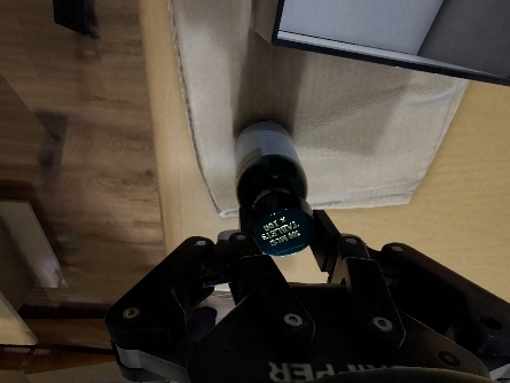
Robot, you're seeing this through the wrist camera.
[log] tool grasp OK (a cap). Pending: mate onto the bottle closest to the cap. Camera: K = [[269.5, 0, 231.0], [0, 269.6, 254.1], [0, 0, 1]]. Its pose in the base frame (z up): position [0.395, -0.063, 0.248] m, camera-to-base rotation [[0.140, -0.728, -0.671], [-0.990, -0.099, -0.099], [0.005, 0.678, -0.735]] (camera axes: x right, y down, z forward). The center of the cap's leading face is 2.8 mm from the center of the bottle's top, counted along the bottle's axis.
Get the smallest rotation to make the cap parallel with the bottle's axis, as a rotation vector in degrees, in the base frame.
[1, 6, 0]

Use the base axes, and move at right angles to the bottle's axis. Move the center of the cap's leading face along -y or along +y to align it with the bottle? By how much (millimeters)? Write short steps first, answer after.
Move right ≈ -1.5 mm, along [0.43, -0.90, 0.00]
Move farther from the camera ≈ -3.4 mm, along [-0.90, -0.43, 0.00]
y: -1.5 × -0.9 + -3.4 × -0.43 = 2.8 mm
Final answer: +y, 2.8 mm

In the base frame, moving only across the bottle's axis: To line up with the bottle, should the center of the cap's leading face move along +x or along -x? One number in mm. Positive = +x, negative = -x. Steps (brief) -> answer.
Move right ≈ -1.5 mm, along [0.43, -0.90, 0.00]
Move farther from the camera ≈ -3.4 mm, along [-0.90, -0.43, 0.00]
x: -1.5 × 0.43 + -3.4 × -0.9 = 2.4 mm
Final answer: 2.4

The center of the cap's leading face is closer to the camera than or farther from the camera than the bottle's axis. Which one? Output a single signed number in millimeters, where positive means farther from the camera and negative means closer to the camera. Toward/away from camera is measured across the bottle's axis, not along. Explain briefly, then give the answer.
Leading end at [280, 219], bottle at [276, 213]
Gap along the axis ≈ 2.8 mm
Pushed straight on, it lands at [279, 217]
Its miss has a component of 4.4 px farther from the camera
Scale that way ≈ 1.3 px/mm
Offset = 4.4 / 1.3 = 3.4 mm
Final answer: 3.4

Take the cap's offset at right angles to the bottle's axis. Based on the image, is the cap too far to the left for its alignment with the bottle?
No

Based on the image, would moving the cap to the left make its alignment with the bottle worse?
No

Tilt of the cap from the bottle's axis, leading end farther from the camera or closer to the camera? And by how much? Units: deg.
closer, 5°

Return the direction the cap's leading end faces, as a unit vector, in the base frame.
[0.10, -0.02, -0.99]

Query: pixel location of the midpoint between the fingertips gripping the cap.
[279, 222]

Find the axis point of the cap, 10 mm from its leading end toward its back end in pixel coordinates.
[281, 230]

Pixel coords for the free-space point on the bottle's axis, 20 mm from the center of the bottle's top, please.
[280, 233]

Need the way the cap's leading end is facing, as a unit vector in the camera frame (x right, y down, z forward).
[0.03, -0.75, 0.66]

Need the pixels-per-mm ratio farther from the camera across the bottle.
1.3

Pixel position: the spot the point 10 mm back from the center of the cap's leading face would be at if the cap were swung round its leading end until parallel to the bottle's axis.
[282, 229]
